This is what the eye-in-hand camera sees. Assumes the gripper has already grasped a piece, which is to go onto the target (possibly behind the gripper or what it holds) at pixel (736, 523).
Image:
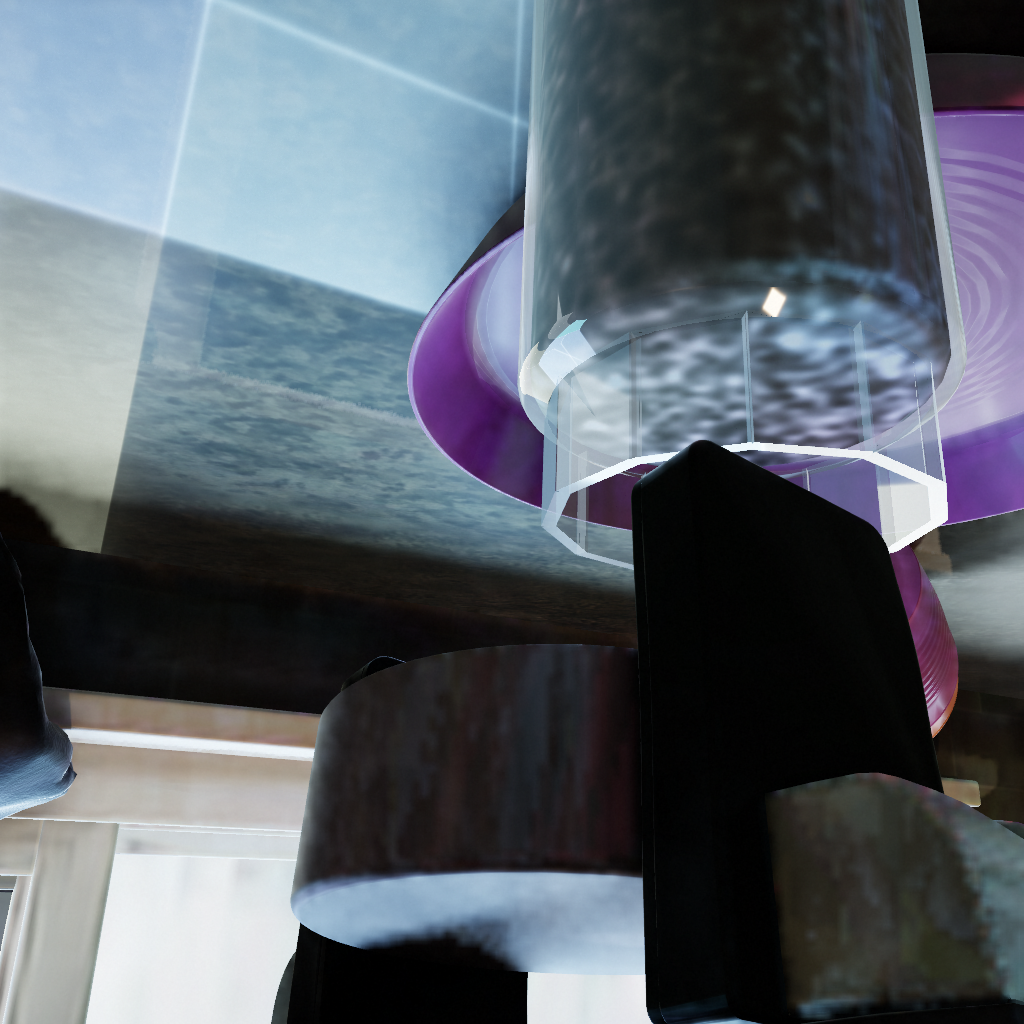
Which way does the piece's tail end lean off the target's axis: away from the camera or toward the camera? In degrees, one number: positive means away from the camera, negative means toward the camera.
-14
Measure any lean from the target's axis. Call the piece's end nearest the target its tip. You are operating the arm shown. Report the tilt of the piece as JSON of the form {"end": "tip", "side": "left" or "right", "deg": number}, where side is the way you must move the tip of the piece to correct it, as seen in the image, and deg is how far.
{"end": "tip", "side": "right", "deg": 2}
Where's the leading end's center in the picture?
(565, 749)
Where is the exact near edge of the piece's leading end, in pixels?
(537, 641)
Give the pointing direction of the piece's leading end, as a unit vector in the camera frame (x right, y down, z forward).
[0.04, -0.83, 0.55]
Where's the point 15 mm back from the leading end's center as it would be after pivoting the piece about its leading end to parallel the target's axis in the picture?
(562, 937)
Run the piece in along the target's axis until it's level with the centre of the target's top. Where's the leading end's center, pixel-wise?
(570, 520)
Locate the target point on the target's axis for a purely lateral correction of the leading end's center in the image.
(747, 756)
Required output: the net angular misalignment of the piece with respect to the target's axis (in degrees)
14 degrees
